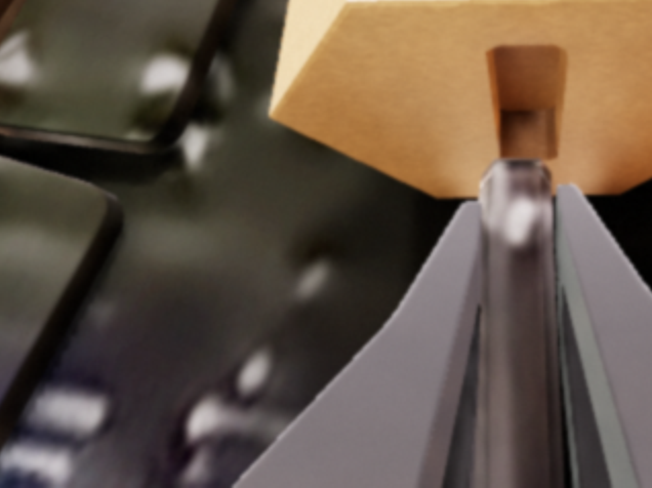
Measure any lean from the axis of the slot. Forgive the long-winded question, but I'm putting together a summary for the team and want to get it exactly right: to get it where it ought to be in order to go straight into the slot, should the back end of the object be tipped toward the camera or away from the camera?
Toward

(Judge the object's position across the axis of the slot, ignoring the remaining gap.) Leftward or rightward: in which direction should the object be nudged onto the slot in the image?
Rightward

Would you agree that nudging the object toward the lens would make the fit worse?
No
